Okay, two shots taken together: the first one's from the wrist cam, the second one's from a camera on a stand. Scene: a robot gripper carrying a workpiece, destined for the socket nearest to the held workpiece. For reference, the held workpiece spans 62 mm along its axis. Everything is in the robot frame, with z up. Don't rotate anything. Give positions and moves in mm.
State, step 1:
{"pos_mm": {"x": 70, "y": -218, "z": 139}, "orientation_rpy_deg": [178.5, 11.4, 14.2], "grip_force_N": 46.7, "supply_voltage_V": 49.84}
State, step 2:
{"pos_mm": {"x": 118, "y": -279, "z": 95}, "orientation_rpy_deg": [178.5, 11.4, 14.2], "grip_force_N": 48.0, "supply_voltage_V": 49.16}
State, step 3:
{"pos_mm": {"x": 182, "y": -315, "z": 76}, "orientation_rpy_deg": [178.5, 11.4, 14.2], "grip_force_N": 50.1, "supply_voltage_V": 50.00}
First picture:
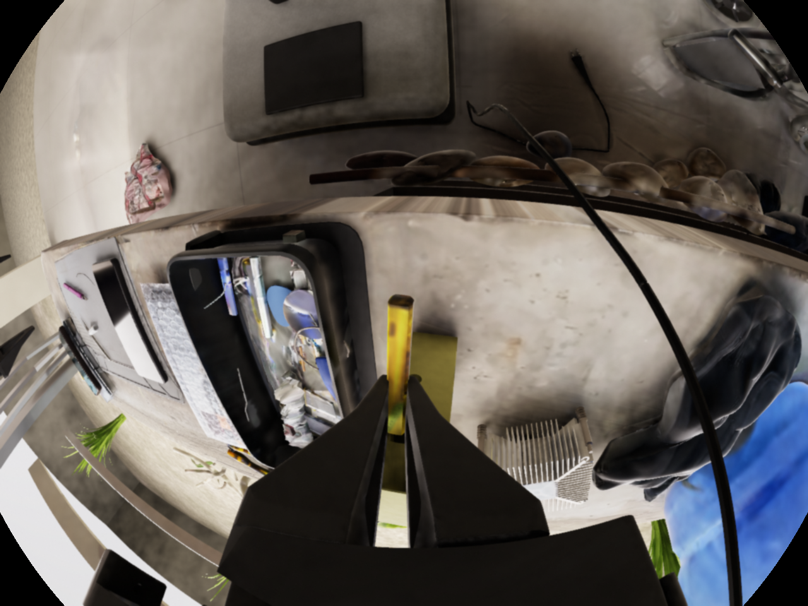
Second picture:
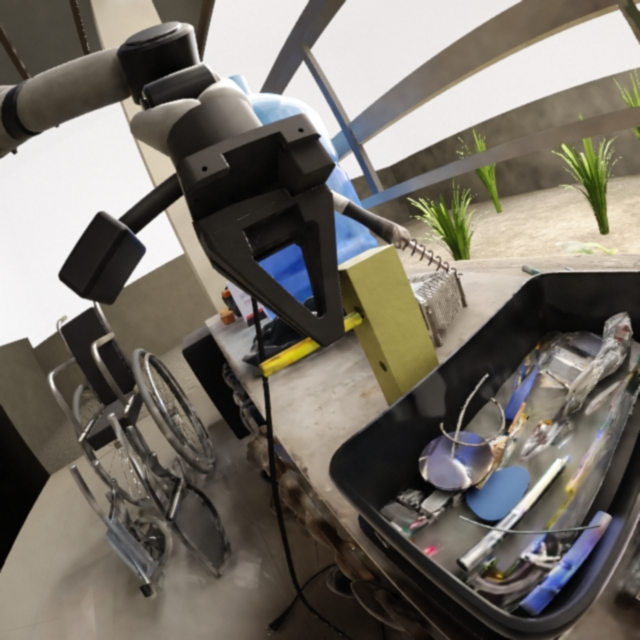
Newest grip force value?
50.1 N
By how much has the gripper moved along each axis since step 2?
{"x": 64, "y": -36, "z": -19}
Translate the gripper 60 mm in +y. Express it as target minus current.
{"x": 0, "y": 60, "z": 0}
